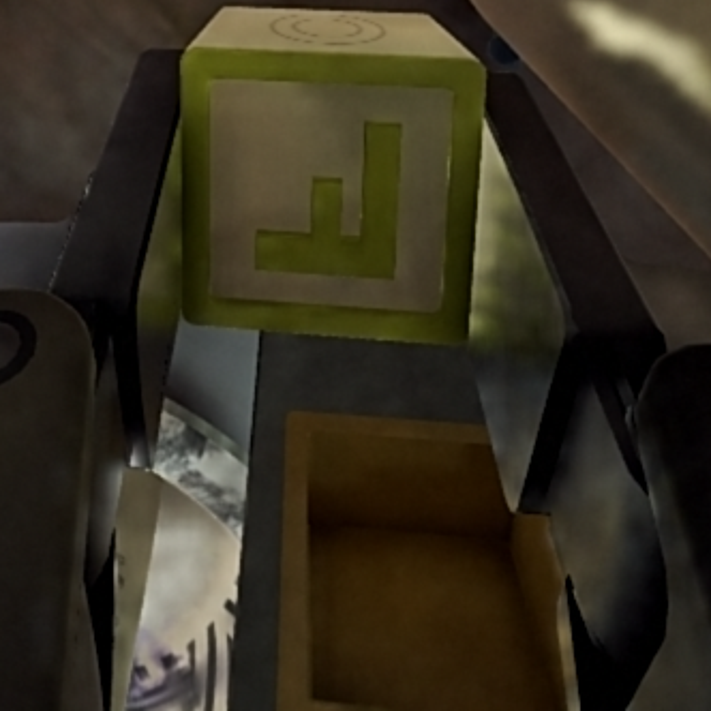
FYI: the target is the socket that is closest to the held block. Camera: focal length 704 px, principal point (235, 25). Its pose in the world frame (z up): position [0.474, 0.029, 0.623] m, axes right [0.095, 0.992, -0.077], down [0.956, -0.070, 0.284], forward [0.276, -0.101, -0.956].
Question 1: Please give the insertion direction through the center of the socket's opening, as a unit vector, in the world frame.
[0.99, -0.11, 0.00]
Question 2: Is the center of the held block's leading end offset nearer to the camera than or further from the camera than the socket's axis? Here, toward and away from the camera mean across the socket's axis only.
Further
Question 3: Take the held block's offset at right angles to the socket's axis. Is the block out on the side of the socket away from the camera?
Yes
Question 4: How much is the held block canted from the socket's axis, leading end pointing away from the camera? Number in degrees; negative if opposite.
-7
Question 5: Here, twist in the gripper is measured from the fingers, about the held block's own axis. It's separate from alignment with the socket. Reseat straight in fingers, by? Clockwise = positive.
-2°
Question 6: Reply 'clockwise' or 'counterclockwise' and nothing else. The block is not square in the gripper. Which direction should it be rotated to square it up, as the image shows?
counterclockwise
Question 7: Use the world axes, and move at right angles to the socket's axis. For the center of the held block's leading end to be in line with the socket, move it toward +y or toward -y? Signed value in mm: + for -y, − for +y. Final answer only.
-14.3
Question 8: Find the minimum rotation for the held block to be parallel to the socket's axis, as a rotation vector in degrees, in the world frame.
[1, 7, 0]
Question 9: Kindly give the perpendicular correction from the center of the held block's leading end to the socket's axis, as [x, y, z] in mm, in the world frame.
[1.5, 14.3, 11.0]
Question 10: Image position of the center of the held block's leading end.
(319, 261)
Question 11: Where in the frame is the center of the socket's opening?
(433, 552)
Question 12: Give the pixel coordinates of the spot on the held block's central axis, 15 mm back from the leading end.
(325, 143)
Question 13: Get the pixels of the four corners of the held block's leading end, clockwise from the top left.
(218, 201), (419, 214), (469, 349), (181, 325)
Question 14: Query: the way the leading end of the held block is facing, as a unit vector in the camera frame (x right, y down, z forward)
[-0.02, 0.99, 0.17]
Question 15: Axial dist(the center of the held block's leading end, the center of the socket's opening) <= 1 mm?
No
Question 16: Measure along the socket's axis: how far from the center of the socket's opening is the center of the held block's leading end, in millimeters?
31.3 mm
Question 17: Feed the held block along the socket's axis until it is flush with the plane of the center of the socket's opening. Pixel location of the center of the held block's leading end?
(309, 461)
